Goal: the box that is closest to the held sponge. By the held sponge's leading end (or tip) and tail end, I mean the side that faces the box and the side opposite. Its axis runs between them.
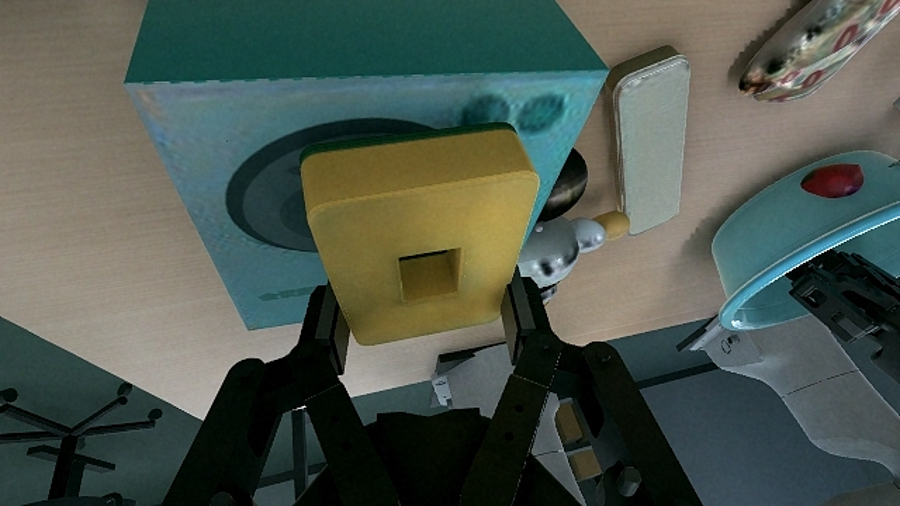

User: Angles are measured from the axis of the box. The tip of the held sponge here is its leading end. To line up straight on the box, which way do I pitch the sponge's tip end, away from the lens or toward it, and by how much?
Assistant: Away from the lens, 2°
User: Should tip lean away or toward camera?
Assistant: away
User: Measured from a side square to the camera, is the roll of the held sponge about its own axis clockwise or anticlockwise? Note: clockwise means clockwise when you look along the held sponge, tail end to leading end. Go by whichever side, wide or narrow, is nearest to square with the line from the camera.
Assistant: Clockwise
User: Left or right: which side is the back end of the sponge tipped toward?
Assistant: Left
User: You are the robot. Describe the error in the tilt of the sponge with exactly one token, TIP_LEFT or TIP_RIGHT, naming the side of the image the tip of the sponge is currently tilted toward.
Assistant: TIP_RIGHT
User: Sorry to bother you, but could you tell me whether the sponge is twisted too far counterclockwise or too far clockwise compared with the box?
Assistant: Counterclockwise
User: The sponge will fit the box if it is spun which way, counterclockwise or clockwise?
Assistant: clockwise
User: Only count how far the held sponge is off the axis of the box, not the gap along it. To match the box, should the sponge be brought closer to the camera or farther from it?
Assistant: Farther
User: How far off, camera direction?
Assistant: 19 mm too close to the camera.
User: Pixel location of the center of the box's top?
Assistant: [390, 228]
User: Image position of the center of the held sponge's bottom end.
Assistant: [417, 229]
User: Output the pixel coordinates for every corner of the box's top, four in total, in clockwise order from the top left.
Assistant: [108, 80], [609, 69], [508, 290], [248, 331]
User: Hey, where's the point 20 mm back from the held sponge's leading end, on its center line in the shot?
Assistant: [427, 273]
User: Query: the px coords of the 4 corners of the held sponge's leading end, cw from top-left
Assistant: [293, 145], [521, 115], [486, 276], [351, 301]
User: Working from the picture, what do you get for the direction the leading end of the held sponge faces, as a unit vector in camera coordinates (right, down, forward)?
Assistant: [-0.22, -0.83, 0.52]
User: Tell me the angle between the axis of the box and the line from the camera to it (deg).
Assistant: 52°
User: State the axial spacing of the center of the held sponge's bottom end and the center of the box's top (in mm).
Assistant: 19 mm
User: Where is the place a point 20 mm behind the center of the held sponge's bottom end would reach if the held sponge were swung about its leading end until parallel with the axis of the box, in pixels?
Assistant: [428, 271]
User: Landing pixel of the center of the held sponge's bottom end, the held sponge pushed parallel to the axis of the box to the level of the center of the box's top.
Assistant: [408, 194]
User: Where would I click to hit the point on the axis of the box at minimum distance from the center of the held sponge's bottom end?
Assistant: [397, 262]
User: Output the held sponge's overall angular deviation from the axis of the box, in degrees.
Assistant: 3°
